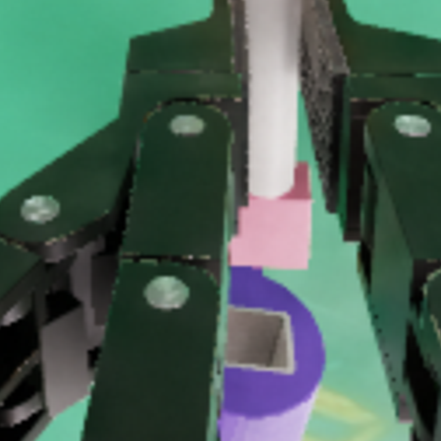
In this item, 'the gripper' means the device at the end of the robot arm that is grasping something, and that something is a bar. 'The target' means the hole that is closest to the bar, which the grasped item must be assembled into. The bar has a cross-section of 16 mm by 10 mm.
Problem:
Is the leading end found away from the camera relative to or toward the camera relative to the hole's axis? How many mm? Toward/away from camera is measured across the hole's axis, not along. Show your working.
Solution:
Leading end at [263, 248], hole at [241, 336]
Gap along the axis ≈ 23.3 mm
Pushed straight in, it lands at [243, 327]
Its miss has a component of 9.6 px away from the camera
Scale that way ≈ 4.18 px/mm
Offset = 9.6 / 4.18 = 2.3 mm
So: away, 2.3 mm
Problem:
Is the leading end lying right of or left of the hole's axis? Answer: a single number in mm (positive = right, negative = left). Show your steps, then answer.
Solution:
Leading end at [263, 248], hole at [241, 336]
Gap along the axis ≈ 23.3 mm
Pushed straight in, it lands at [243, 327]
Its miss has a component of 0.1 px right
Scale that way ≈ 5.14 px/mm
Offset = 0.1 / 5.14 = 0.0 mm
So: 0.0
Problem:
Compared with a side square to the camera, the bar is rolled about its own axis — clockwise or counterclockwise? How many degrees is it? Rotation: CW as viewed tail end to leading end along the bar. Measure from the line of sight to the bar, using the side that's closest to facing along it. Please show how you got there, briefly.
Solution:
Across its leading end, its midline runs from [220, 246] to [306, 250]
Square to the camera, that would run from [221, 244] to [306, 251]
So it's rolled about 2° counterclockwise
So: counterclockwise, 2 degrees
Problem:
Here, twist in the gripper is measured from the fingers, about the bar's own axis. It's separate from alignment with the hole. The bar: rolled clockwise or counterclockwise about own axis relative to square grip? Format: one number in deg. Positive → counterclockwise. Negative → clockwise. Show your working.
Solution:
Across its leading end, its midline runs from [220, 246] to [306, 250]
Square in the fingers, that would run from [220, 247] to [306, 248]
So it's rolled about 2° clockwise
So: -2
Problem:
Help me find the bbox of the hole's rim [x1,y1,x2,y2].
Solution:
[195, 305, 289, 369]
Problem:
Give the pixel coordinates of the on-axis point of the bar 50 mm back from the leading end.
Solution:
[269, 32]
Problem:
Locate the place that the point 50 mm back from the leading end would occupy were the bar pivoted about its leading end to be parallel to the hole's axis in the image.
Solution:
[316, 38]
